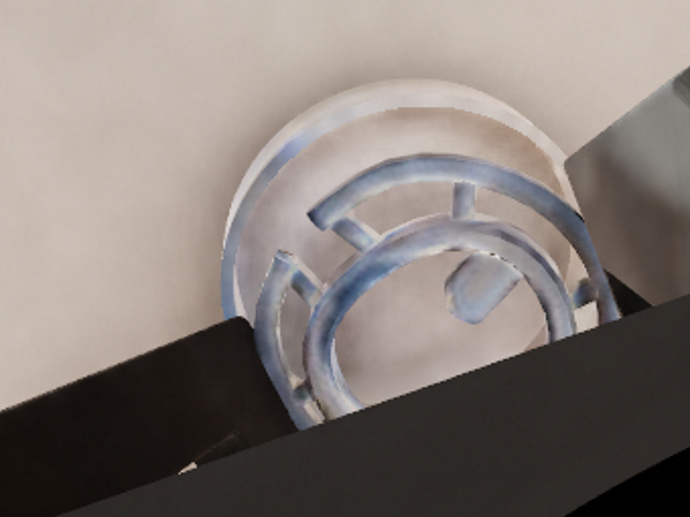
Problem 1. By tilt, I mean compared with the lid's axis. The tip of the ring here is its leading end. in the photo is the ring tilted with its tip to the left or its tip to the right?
right

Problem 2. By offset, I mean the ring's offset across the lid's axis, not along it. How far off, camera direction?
2.7 mm too close to the camera.

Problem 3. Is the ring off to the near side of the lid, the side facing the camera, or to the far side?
near

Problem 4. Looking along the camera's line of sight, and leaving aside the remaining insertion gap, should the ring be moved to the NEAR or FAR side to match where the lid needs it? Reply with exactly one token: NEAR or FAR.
FAR
